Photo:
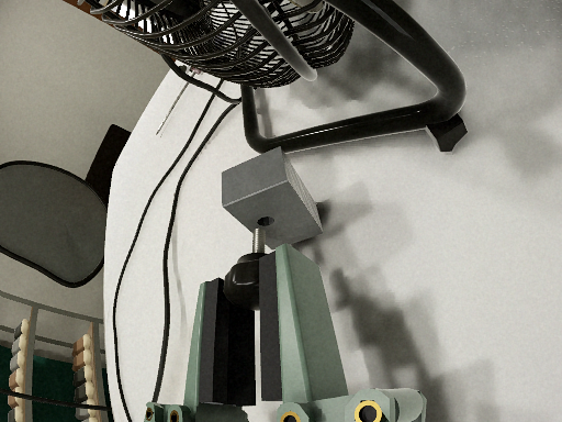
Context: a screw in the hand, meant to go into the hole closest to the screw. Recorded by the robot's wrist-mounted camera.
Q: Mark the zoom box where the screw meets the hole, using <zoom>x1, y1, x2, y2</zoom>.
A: <zoom>220, 190, 330, 300</zoom>
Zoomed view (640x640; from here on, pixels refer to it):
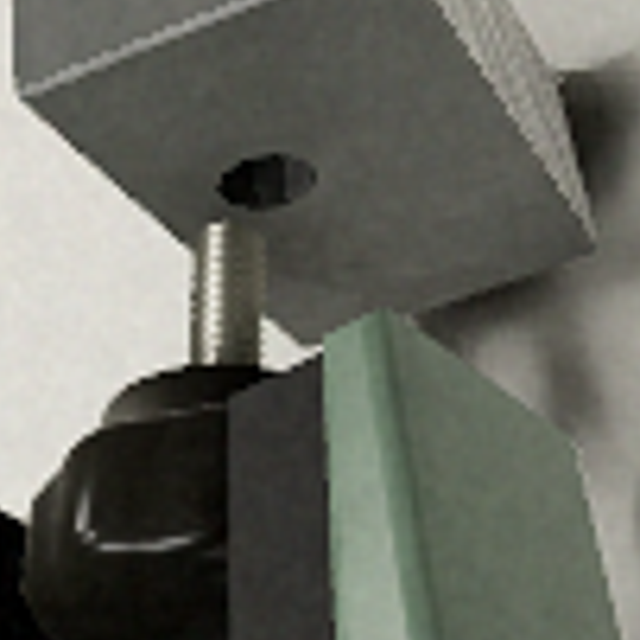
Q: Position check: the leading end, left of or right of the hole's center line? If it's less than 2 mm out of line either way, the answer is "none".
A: left
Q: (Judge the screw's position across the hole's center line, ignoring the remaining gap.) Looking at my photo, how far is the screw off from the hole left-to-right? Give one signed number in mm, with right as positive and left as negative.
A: -3.6 mm
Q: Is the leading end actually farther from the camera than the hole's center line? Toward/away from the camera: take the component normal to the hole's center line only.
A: yes
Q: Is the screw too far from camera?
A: Yes
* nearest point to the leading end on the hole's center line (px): [269, 200]
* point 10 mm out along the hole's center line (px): [283, 297]
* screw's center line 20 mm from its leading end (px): [223, 465]
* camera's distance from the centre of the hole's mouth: 12.6 cm
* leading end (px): [228, 245]
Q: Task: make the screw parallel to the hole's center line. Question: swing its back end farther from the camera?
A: yes
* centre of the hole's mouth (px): [267, 182]
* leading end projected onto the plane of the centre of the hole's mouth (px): [226, 227]
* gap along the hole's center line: 1.6 mm
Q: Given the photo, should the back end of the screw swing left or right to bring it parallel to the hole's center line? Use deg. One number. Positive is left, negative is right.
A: -6
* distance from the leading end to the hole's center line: 6.8 mm
